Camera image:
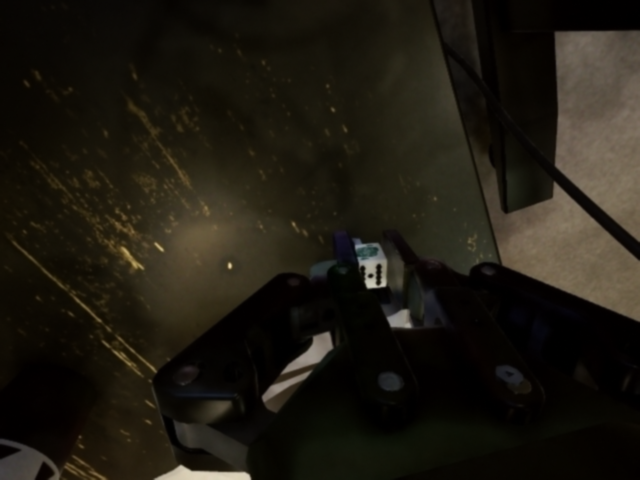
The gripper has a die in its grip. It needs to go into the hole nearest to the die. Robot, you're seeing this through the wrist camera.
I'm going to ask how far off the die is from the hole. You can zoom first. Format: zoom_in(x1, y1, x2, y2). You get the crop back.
zoom_in(300, 220, 400, 320)
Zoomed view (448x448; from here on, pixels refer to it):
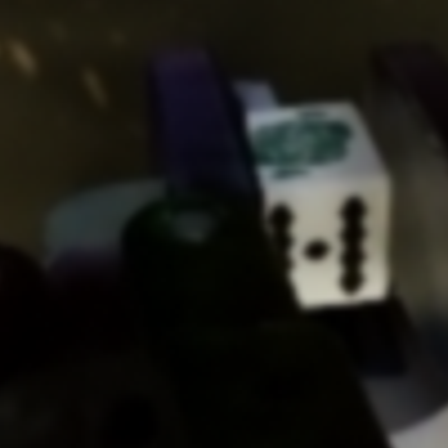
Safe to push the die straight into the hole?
No. Twist the die 4° clockwise, as seen from its tail end. Then guide it straight in.
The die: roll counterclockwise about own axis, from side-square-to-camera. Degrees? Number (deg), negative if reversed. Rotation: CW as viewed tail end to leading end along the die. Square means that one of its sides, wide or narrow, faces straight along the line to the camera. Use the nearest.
14
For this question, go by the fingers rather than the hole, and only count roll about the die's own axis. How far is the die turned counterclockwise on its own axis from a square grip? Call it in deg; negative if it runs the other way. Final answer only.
3
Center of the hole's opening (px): (299, 320)
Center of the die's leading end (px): (299, 265)
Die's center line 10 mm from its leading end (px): (301, 190)
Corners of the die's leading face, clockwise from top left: (214, 230), (351, 215), (389, 303), (241, 319)
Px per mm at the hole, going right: 9.0
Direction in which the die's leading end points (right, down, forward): [0.05, 0.86, 0.51]
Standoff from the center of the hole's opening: 7.5 mm
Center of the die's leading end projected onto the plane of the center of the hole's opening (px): (296, 319)
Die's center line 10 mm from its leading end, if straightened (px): (302, 189)
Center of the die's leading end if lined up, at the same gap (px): (302, 266)
